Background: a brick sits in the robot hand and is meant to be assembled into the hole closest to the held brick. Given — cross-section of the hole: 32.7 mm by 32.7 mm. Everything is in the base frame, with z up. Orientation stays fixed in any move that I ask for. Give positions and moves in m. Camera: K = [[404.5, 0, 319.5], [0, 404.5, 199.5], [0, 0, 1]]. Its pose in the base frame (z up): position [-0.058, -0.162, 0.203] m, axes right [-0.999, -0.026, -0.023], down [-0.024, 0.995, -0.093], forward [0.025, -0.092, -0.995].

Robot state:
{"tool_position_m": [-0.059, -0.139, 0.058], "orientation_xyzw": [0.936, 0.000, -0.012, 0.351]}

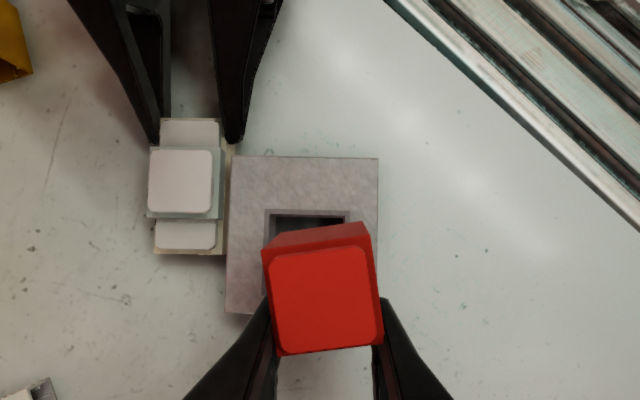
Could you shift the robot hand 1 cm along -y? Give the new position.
[-0.059, -0.149, 0.058]
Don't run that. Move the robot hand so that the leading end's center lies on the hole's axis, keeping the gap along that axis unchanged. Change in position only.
[0.009, -0.005, 0.000]
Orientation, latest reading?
[0.936, 0.000, -0.012, 0.351]
